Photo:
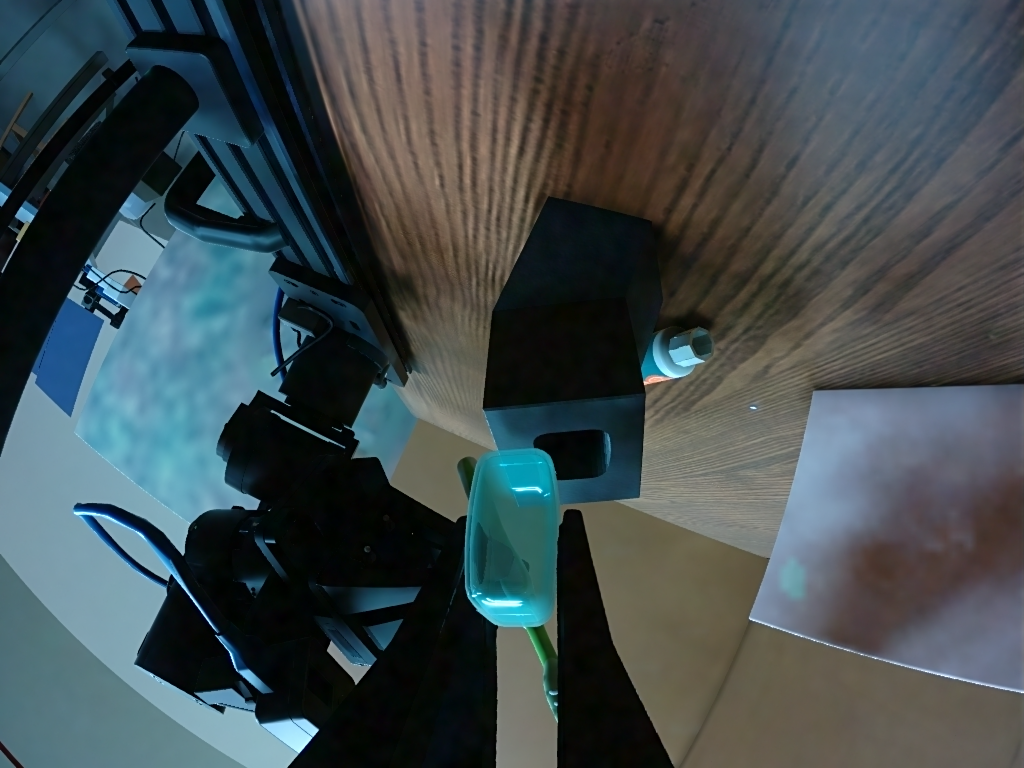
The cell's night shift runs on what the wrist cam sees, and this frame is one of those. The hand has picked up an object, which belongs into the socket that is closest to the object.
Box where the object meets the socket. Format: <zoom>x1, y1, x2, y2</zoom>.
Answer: <zoom>300, 310, 690, 700</zoom>
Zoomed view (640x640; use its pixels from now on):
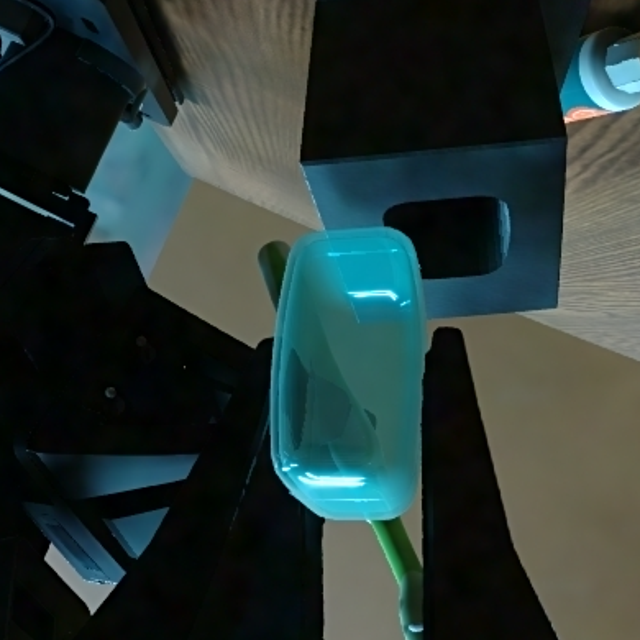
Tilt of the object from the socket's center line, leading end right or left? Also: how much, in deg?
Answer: 0.7 deg right
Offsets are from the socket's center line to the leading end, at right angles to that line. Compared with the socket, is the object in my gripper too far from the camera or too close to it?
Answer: It's too close to the camera.
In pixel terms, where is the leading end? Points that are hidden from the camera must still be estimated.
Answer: [362, 262]
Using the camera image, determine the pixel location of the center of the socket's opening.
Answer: [449, 241]
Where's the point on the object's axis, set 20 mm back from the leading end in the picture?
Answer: [355, 389]
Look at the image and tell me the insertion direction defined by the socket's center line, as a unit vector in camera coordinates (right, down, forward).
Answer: [0.04, -0.74, 0.67]
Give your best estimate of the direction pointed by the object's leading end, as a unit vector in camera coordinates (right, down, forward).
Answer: [0.05, -0.72, 0.69]
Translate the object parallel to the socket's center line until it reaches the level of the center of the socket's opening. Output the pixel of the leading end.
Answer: [364, 201]
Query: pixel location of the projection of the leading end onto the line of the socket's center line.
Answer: [451, 300]
